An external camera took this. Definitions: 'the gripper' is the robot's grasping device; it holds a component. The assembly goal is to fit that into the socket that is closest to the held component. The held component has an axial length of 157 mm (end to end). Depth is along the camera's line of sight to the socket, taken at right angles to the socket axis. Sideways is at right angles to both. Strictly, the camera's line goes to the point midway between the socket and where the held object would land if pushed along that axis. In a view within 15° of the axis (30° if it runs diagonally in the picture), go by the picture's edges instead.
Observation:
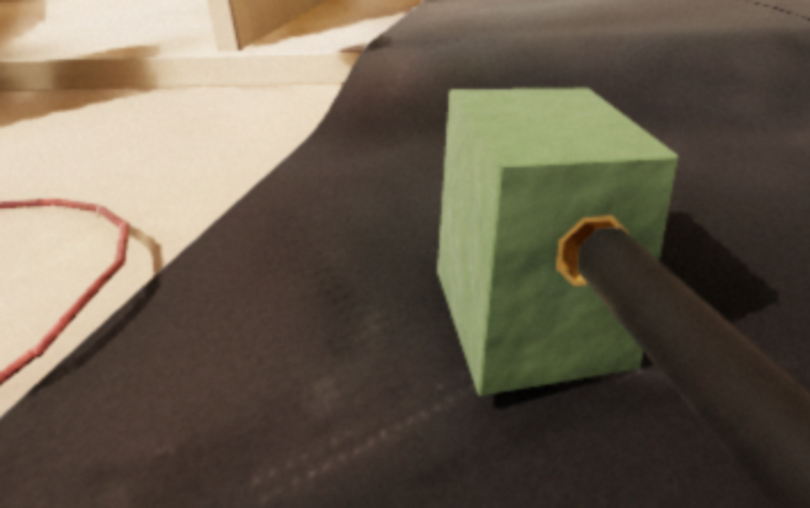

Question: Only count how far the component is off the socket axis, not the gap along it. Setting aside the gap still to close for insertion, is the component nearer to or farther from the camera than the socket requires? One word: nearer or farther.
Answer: nearer
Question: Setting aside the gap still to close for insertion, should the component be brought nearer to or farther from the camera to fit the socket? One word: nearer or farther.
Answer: farther
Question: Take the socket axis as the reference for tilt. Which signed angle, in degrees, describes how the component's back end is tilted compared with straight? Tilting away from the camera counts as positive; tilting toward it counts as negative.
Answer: -8°
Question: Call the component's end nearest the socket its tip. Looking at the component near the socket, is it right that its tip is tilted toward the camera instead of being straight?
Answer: No
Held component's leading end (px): (603, 254)
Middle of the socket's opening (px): (592, 250)
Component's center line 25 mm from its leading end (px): (658, 309)
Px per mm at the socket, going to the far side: 3.2
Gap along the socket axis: 6.7 mm
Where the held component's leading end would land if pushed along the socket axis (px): (591, 238)
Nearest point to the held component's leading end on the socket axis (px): (605, 266)
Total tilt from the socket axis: 9°
